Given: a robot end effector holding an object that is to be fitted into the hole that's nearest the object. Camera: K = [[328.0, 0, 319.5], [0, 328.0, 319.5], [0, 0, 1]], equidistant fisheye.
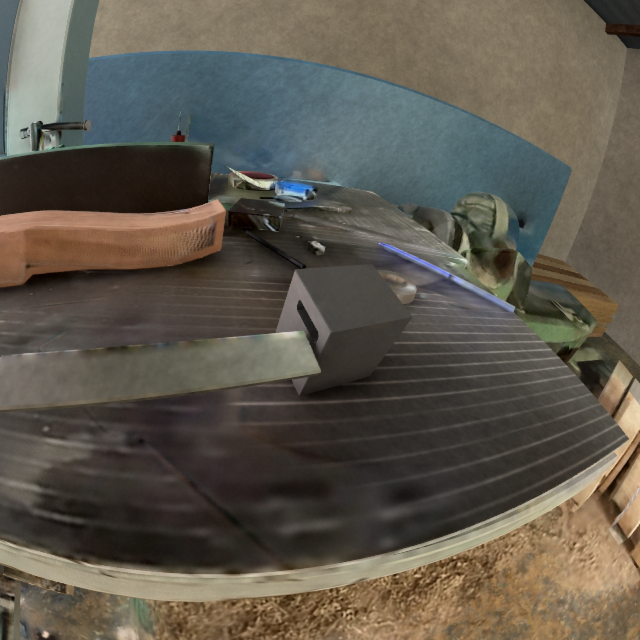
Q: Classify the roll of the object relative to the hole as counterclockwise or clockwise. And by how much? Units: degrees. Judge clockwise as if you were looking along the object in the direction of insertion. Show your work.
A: Across its leading end, its midline runs from x=305, y=332 to x=320, y=373
Matched to the hole, that would run from x=303, y=334 to x=322, y=371
So it's rolled about 11° clockwise
So: Clockwise, 11°
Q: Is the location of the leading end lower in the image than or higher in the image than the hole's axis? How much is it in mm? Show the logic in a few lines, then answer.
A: Leading end at x=312, y=352, hole at x=307, y=320
Gap along the axis ≈ 1.4 mm
Pushed straight in, it lands at x=315, y=352
Its miss has a component of 32.3 px down in the image
Scale that way ≈ 2.26 px/mm
Offset = 32.3 / 2.26 = 14.3 mm
So: Lower, 14.3 mm
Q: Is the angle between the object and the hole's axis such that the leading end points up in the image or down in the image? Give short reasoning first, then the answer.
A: Leading end at x=312, y=352
50 mm back along its center line: x=198, y=369
If it were straight, that would be at x=199, y=375
The difference has a component of 6.6 px up in the image
At about 2.64 px/mm, that's 6.6 / 2.64 = 2.5 mm
Its back end leans asin(2.5 / 50) = 3° that way, so its leading end points down in the image
So: Down
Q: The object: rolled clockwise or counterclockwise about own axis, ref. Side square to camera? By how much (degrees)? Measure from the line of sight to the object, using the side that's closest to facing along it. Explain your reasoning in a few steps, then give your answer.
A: Across its leading end, its midline runs from x=305, y=332 to x=320, y=373
Square to the camera, that would run from x=309, y=329 to x=316, y=375
So it's rolled about 21° counterclockwise
So: Counterclockwise, 21°
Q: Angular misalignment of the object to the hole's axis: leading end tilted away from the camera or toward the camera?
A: Away
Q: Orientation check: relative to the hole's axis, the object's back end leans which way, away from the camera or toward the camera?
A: Toward
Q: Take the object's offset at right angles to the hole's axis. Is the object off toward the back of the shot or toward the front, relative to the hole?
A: Toward the front
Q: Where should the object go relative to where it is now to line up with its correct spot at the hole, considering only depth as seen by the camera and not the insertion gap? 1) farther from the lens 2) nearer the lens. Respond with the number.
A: 1
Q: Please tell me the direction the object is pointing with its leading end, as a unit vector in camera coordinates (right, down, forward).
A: [0.85, -0.09, 0.52]
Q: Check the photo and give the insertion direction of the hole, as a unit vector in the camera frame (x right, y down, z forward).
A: [0.86, -0.14, 0.49]
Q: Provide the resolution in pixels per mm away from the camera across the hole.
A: 1.0
